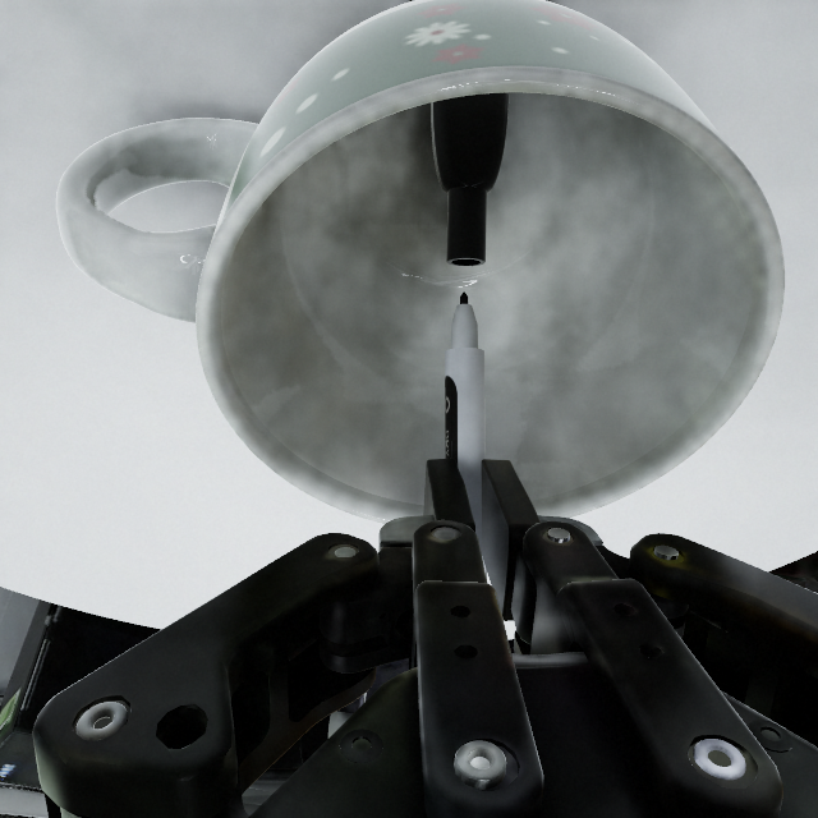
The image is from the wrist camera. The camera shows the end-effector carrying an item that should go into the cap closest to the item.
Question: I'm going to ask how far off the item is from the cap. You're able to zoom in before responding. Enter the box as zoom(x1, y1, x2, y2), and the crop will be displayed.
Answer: zoom(350, 210, 550, 410)
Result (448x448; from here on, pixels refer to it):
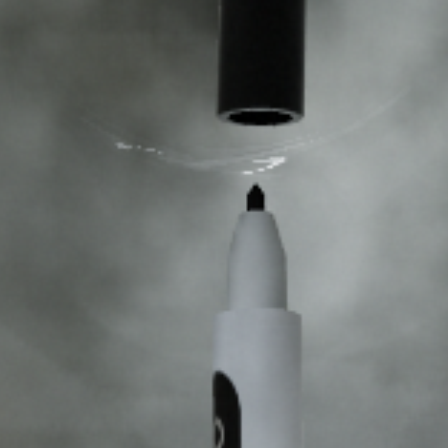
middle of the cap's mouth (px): (260, 118)
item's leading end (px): (255, 181)
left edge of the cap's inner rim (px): (227, 117)
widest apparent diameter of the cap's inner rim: 64 px
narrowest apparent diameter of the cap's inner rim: 15 px
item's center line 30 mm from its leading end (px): (257, 439)
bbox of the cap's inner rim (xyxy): [228, 110, 292, 125]
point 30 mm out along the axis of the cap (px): (254, 375)
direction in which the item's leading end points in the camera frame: [0.00, -0.99, 0.14]
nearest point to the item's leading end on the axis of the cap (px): (258, 184)
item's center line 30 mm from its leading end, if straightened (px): (250, 442)
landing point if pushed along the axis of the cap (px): (257, 114)
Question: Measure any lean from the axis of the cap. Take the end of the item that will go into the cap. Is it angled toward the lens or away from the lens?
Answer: Away from the lens
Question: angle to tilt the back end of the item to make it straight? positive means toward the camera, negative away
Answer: -7°
